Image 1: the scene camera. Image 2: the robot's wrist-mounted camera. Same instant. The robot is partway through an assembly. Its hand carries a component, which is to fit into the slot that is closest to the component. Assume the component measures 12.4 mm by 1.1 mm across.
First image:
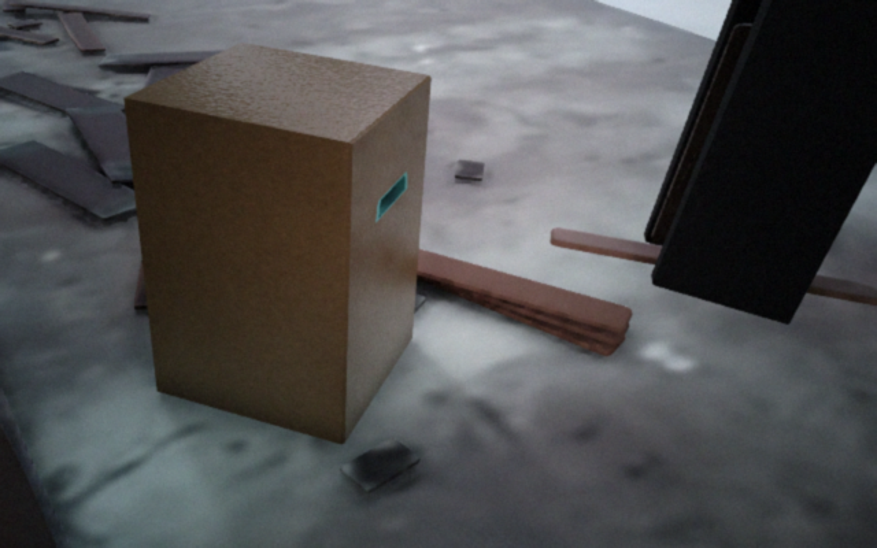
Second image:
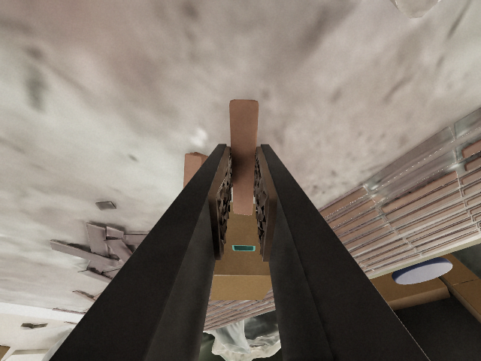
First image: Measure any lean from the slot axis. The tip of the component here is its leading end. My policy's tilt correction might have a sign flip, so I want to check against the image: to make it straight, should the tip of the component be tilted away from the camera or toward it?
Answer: The tip should be tilted away from the camera.
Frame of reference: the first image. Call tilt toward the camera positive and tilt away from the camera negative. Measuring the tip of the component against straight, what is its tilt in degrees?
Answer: +9°
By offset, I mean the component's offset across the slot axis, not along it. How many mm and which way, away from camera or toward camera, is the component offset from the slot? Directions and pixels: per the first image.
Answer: 7.1 mm away from the camera.
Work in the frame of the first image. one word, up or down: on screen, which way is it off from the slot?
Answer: down
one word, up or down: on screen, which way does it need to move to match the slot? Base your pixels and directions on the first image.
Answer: up
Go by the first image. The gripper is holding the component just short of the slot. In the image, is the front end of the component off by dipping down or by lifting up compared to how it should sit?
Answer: down
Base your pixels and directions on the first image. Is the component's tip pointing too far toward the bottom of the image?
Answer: Yes
